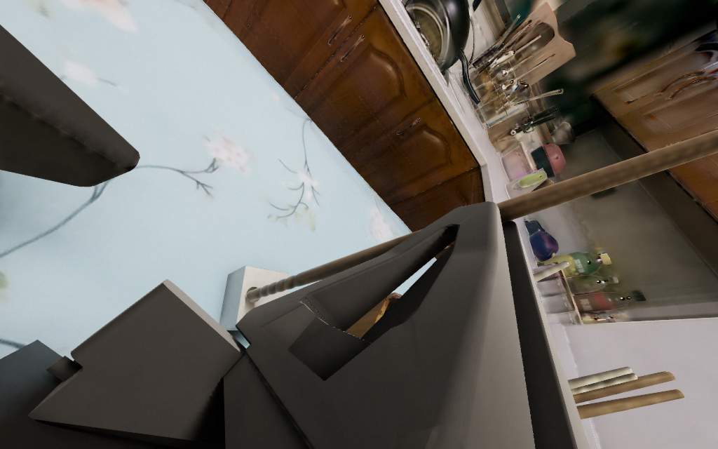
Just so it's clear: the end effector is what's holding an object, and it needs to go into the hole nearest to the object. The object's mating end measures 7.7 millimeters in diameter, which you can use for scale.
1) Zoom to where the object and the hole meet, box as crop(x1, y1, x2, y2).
crop(210, 250, 310, 350)
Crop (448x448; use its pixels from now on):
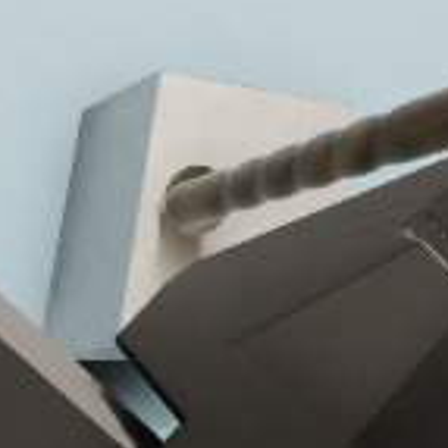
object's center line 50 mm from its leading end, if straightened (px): x=340, y=154
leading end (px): x=184, y=206
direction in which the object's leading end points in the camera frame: [-0.71, 0.33, 0.62]
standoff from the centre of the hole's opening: 0.002 m
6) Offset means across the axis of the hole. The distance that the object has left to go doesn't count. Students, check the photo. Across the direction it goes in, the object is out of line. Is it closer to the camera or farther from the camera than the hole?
Closer
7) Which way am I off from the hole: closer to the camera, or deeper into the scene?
Closer to the camera.
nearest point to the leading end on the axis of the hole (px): x=204, y=198
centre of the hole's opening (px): x=197, y=200
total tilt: 0.6°
